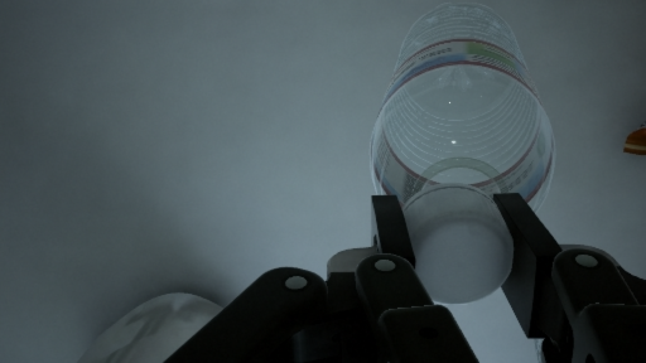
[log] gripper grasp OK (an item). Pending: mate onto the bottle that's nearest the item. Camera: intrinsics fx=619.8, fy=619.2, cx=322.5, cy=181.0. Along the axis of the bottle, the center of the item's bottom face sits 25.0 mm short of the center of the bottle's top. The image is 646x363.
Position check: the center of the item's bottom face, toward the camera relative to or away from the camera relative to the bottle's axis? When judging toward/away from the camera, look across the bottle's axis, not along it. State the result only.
Toward
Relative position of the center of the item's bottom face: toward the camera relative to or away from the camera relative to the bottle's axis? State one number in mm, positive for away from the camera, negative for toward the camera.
-4.8
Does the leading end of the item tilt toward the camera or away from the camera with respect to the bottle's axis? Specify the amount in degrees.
Away, 0.1°
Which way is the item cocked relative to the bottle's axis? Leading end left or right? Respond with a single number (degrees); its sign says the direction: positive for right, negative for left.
-10.2
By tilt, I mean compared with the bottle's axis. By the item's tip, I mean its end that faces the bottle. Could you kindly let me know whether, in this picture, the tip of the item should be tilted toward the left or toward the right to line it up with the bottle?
The tip should be tilted toward the right.
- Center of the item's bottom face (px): (447, 230)
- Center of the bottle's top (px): (460, 203)
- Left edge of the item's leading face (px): (393, 234)
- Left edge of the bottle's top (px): (410, 203)
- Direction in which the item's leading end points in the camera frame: [0.01, -0.42, 0.91]
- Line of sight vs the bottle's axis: 27.3°
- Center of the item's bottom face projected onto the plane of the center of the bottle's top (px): (448, 189)
